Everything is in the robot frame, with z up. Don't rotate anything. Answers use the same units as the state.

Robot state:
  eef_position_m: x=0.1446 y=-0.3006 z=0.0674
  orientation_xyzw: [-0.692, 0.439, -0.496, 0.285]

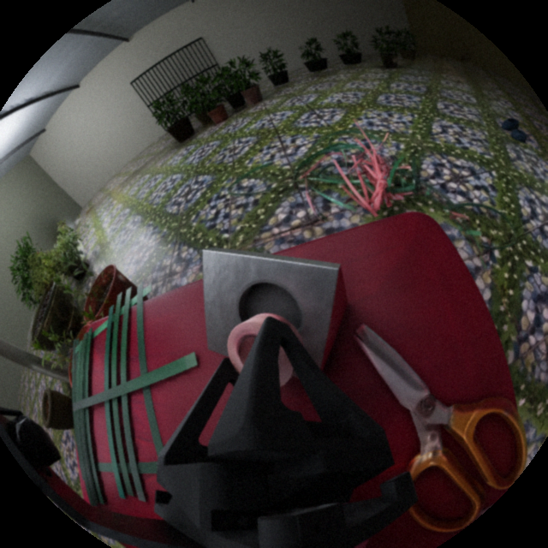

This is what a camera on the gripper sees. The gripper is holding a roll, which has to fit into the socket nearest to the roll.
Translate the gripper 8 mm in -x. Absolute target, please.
x=0.1366 y=-0.3006 z=0.0674
